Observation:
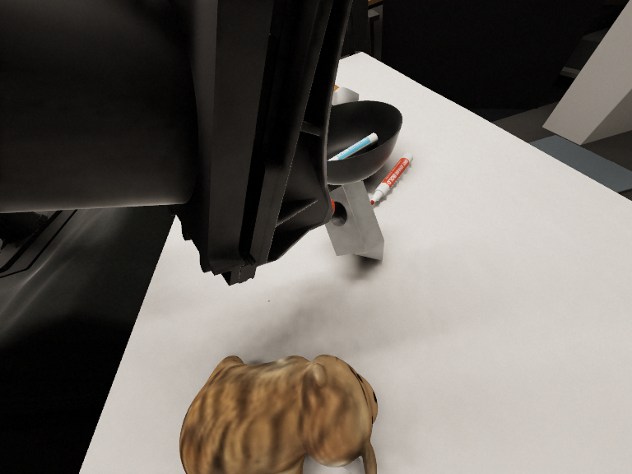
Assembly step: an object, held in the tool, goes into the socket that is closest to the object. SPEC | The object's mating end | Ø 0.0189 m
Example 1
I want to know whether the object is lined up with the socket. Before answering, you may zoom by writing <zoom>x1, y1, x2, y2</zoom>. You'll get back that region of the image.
<zoom>290, 140, 390, 240</zoom>
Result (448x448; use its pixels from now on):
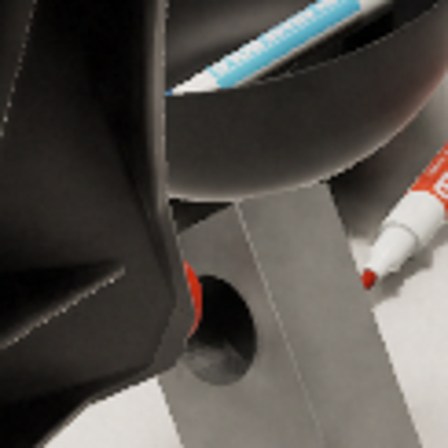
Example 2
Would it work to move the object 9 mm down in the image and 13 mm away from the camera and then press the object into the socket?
Yes. It's already straight, so go ahead.
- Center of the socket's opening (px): (211, 331)
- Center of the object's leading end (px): (169, 295)
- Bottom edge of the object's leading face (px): (183, 338)
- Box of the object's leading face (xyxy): [138, 250, 203, 339]
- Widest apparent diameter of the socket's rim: 114 px
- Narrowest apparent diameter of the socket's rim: 83 px
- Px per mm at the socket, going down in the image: 4.6
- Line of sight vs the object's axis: 45.9 deg
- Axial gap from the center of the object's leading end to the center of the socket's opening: 22 mm
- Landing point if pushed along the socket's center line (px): (243, 273)
